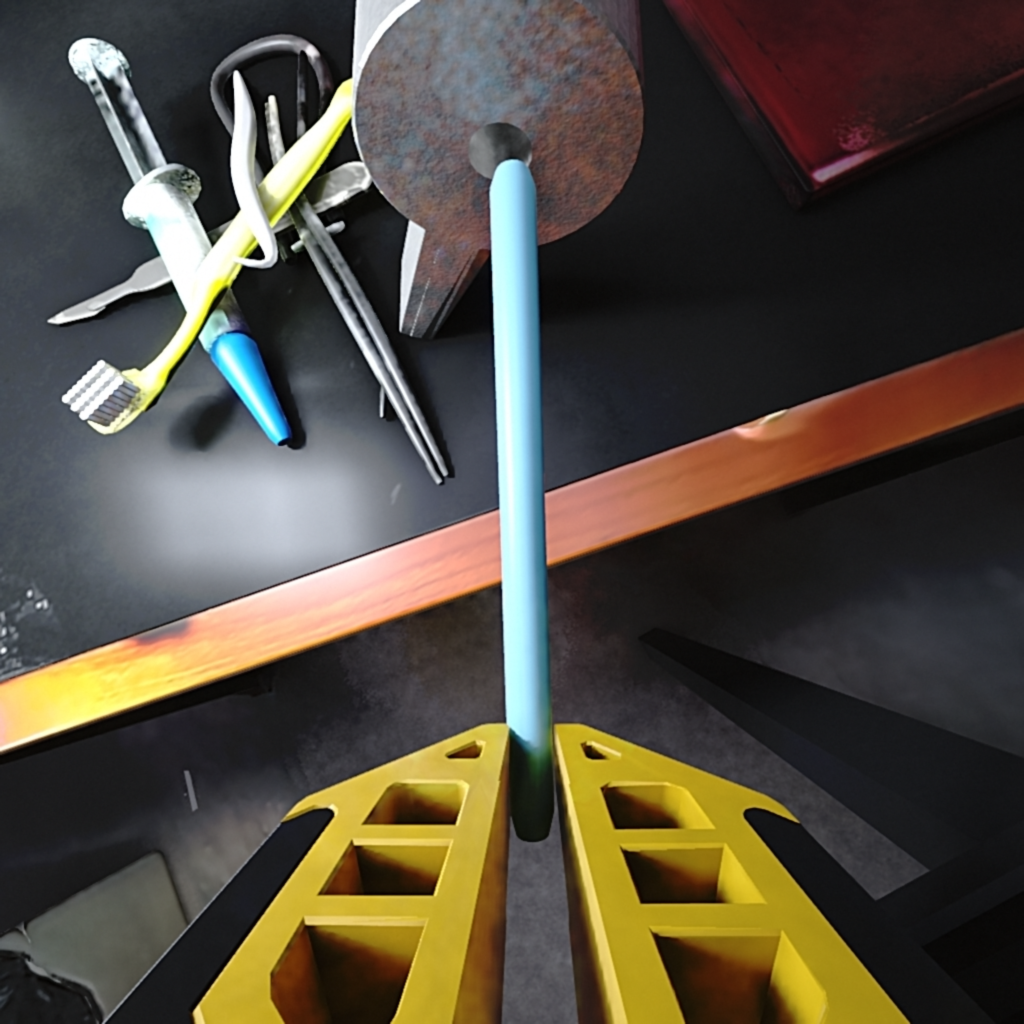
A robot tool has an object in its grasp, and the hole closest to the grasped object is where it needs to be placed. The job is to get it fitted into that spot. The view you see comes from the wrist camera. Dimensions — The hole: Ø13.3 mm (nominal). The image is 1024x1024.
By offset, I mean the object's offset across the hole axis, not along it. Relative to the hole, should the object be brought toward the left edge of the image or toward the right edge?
It should be brought toward the left edge.
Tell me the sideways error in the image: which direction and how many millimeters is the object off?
Right, 2.5 mm
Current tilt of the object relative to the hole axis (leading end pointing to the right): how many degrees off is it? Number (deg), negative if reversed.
-1.0
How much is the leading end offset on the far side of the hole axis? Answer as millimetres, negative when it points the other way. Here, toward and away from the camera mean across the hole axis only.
-3.3
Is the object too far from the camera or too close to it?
Too close to the camera, by 3.3 mm.
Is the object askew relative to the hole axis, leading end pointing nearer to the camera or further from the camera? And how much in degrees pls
Nearer, 3.8°
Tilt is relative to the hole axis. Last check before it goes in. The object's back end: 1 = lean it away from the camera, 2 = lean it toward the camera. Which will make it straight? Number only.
2
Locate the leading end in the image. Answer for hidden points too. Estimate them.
(512, 174)
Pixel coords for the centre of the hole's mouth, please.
(500, 153)
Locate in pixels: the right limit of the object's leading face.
(532, 173)
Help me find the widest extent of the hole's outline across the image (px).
64 px
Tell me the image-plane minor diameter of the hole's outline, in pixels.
57 px
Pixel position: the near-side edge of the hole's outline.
(499, 122)
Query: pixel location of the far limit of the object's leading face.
(512, 189)
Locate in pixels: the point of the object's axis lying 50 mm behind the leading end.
(520, 418)
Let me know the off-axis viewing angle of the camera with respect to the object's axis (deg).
49.3°
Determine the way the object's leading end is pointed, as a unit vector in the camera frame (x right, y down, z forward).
[-0.03, -0.99, 0.10]
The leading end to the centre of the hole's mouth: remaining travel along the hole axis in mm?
8.3 mm
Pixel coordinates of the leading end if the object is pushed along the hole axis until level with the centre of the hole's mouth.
(512, 138)
